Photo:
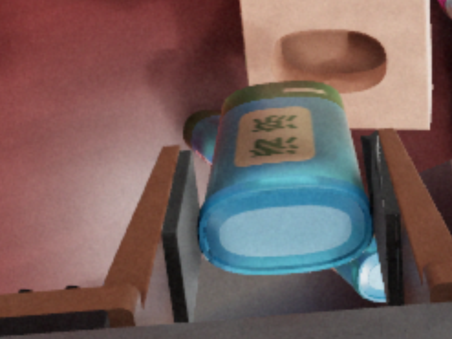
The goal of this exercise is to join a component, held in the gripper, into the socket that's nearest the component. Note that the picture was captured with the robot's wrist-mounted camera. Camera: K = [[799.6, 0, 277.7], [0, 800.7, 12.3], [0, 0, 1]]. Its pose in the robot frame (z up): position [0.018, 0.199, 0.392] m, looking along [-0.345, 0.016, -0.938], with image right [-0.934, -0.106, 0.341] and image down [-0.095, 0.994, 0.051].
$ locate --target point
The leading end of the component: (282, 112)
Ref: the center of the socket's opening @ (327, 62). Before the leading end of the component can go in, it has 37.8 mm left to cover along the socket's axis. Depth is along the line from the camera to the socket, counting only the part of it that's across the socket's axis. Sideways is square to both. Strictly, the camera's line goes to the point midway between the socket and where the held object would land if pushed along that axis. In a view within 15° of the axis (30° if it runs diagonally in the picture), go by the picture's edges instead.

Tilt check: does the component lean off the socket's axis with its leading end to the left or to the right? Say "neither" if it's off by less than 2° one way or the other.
left

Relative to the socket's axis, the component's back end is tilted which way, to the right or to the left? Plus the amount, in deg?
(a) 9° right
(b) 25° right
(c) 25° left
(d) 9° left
a

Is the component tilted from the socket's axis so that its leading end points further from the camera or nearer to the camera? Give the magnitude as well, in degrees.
9° further

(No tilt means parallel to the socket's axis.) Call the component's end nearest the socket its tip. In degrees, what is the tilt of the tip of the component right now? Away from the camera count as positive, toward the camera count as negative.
+9°

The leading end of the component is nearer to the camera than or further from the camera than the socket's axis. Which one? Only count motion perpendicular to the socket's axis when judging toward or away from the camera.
further

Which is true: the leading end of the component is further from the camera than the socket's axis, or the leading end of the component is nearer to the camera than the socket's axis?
further

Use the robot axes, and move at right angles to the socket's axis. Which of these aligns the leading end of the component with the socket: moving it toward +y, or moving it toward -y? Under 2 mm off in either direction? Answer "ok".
-y

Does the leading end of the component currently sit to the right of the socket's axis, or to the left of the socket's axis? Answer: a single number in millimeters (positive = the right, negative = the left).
-7

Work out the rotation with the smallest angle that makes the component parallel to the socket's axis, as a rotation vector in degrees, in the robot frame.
[-6, 11, 0]

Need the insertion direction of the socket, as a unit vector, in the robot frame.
[-0.48, -0.30, -0.82]

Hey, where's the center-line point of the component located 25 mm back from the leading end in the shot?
(283, 143)

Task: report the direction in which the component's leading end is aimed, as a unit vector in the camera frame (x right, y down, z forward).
[0.00, -0.23, 0.97]

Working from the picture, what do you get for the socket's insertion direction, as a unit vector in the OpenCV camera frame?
[0.20, -0.30, 0.93]

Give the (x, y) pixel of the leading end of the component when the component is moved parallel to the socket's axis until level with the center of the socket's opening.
(303, 69)
